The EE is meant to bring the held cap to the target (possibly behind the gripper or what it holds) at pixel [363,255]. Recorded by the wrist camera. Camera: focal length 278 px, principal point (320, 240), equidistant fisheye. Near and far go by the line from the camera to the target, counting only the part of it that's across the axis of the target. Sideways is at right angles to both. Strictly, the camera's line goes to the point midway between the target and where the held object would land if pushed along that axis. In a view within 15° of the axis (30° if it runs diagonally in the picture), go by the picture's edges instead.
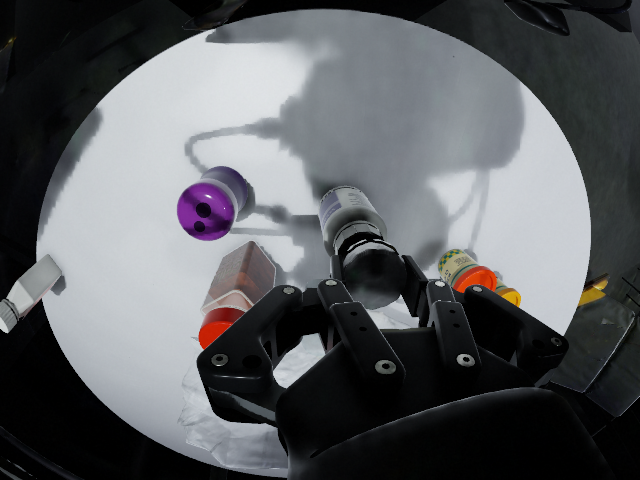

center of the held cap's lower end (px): (370, 270)
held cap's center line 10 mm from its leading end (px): (373, 277)
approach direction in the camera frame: [-0.07, -0.45, 0.89]
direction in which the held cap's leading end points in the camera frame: [0.00, -0.29, 0.96]
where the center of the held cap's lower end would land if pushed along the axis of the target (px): (366, 259)

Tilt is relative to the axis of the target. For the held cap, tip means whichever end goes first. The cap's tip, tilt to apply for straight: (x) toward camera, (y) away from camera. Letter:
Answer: x

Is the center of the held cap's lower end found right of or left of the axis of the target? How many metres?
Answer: right, 0.0008 m

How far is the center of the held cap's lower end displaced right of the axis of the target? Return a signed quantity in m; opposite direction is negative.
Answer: 0.0008

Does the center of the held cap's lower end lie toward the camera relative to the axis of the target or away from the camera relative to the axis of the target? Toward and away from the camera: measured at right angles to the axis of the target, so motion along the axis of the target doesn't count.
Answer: away

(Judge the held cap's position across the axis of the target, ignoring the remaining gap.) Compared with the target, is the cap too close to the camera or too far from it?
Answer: Too far
